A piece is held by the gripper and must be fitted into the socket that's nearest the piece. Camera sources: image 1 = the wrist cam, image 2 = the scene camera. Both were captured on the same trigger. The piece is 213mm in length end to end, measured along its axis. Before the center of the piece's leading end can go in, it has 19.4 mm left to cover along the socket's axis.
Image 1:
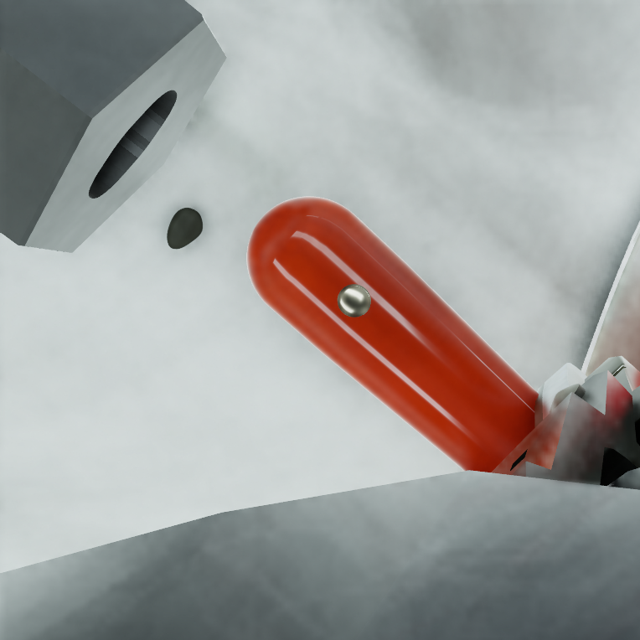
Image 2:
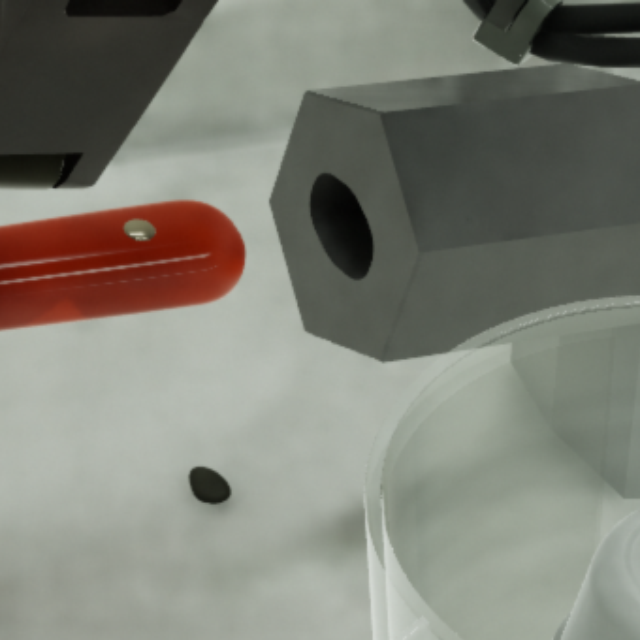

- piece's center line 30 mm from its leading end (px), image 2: (44, 273)
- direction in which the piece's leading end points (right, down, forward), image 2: [0.90, -0.15, 0.40]
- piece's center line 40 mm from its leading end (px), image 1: (471, 404)
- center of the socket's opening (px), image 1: (133, 144)
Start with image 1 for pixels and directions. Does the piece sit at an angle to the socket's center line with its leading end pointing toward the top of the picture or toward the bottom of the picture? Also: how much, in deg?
up, 4.3°
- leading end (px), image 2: (240, 244)
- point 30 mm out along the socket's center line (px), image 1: (312, 282)
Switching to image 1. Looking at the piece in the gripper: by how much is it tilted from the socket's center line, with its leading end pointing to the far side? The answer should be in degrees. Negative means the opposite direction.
-5.5
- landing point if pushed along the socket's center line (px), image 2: (354, 229)
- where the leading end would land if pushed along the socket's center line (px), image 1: (144, 124)
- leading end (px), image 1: (263, 216)
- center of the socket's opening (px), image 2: (341, 225)
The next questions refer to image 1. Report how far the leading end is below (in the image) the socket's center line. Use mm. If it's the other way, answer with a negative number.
-3.1
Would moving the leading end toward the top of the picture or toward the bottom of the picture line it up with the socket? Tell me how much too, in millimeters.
down, 3.1 mm
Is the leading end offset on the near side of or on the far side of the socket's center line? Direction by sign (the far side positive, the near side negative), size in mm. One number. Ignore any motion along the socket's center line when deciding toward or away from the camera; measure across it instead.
-2.0
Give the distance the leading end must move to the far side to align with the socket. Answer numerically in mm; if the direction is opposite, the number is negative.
2.0
